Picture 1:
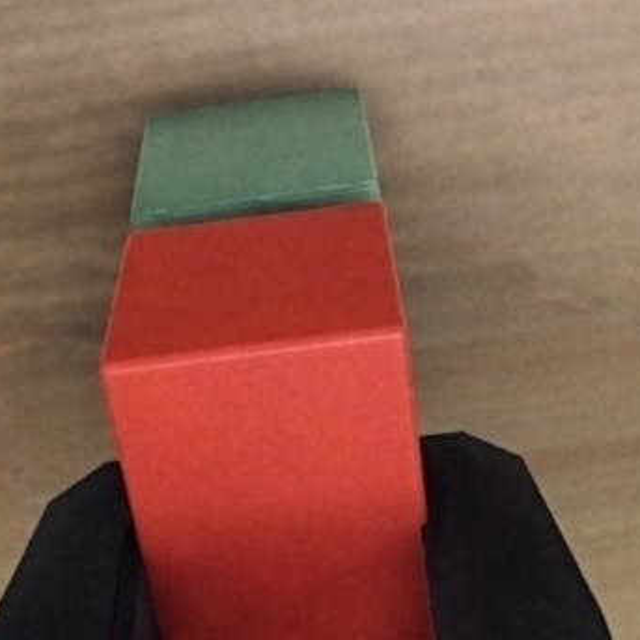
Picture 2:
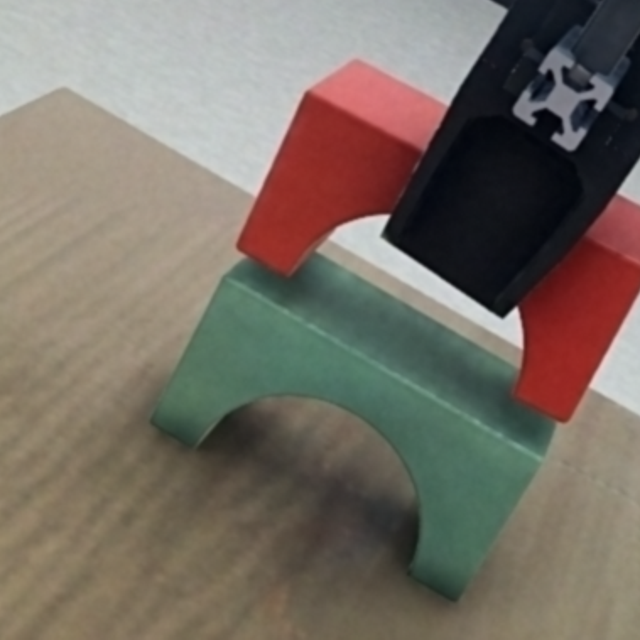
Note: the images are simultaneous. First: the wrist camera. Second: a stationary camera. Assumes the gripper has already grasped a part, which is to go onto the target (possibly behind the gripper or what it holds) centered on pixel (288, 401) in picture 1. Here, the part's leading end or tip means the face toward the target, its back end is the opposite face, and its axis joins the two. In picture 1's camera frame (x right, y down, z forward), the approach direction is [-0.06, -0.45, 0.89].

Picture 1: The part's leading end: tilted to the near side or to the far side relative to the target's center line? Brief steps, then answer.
If it were straight, the part would be seen about 37° from end-on
It's seen about 35° from end-on
Its back end leans 37 - 35 = 2° to the near side, so its leading end points to the far side
Answer: far side
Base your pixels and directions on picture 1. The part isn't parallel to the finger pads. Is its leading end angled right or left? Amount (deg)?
left, 1 degree
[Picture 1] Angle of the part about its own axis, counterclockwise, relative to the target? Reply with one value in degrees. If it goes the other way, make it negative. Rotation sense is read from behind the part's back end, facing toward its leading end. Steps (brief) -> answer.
Across its leading end, its midline runs from (170, 442) to (407, 413)
Matched to the target, that would run from (170, 443) to (407, 412)
So it's rolled about 0°
Answer: 0
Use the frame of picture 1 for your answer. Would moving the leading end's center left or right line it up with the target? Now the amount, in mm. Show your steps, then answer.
Leading end at (288, 427), target at (288, 401)
Gap along the axis ≈ 5.7 mm
Pushed straight on, it lands at (287, 401)
Its miss has a component of 0.6 px left
Scale that way ≈ 7.76 px/mm
Offset = 0.6 / 7.76 = 0.1 mm
Answer: right, 0.1 mm
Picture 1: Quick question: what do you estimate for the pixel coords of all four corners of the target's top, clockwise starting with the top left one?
(125, 214), (381, 179), (427, 560), (209, 590)
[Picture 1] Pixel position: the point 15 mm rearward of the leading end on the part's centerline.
(290, 503)
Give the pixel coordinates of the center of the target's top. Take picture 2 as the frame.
(403, 337)
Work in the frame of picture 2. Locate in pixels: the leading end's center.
(418, 309)
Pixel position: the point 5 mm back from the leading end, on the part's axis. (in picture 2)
(431, 284)
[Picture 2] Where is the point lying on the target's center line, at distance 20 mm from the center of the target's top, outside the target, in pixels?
(458, 238)
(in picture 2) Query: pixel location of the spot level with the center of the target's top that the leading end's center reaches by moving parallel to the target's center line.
(402, 337)
